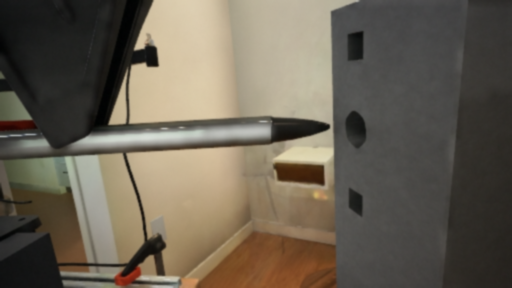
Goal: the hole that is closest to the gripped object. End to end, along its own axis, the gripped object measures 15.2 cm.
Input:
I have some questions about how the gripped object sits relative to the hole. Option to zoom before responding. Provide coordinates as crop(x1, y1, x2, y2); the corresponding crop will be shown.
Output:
crop(210, 30, 420, 240)
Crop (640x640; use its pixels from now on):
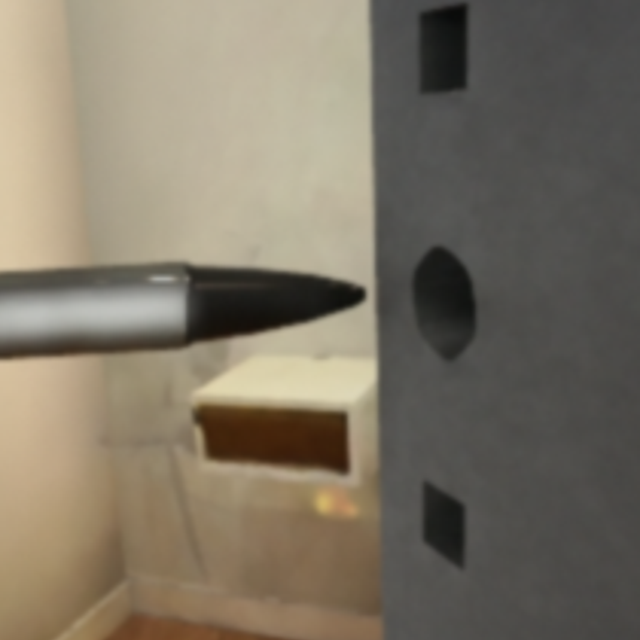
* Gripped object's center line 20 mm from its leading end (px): (174, 304)
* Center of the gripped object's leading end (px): (364, 294)
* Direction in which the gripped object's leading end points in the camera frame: [1.00, -0.05, 0.02]
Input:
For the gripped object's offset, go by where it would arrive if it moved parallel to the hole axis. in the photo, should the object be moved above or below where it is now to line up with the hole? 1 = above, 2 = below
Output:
2
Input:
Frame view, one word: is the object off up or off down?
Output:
up
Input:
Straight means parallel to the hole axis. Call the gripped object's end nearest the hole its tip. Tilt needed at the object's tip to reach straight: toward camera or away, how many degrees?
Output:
Away, 14°
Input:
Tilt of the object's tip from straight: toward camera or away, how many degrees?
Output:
Toward, 14°
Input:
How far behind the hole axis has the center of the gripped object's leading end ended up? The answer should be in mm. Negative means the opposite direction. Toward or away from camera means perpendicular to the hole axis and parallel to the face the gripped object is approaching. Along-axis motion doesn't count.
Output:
0.5
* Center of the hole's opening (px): (442, 304)
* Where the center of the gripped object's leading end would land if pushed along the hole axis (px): (436, 283)
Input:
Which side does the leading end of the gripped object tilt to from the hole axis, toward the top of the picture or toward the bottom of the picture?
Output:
Down
